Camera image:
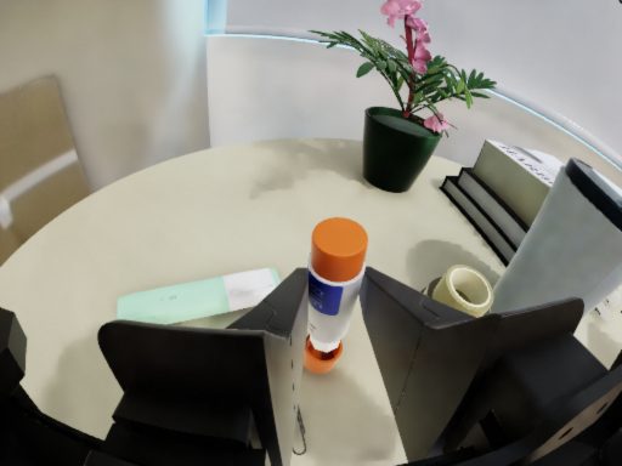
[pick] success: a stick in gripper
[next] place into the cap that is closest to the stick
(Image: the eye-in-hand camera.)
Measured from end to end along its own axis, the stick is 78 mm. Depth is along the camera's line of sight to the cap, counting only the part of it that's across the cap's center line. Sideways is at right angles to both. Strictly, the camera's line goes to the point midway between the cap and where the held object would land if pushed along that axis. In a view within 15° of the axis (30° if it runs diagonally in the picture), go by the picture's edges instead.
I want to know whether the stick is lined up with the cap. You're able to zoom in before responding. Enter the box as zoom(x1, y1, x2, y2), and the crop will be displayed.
zoom(290, 240, 420, 370)
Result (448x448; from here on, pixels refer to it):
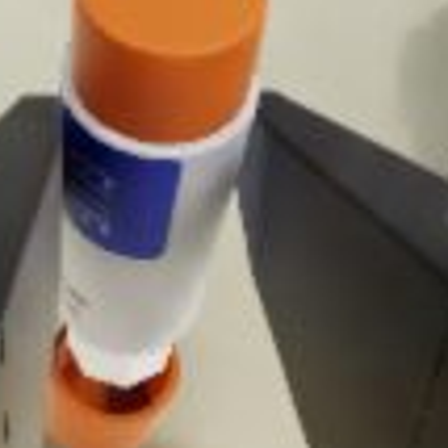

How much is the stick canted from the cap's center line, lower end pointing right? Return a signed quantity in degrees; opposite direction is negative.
+5

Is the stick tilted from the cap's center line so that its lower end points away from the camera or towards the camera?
Away

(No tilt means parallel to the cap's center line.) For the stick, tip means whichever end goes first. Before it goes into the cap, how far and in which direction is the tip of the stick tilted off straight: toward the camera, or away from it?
4° away from the camera
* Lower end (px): (120, 337)
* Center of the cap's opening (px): (115, 363)
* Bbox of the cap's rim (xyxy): [58, 313, 171, 415]
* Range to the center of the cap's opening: 15.8 cm
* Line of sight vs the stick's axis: 24 deg
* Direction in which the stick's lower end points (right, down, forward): [-0.02, 0.71, 0.70]
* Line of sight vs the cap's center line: 26 deg
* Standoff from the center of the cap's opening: 6 mm
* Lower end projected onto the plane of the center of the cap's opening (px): (114, 352)
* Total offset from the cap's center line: 2 mm
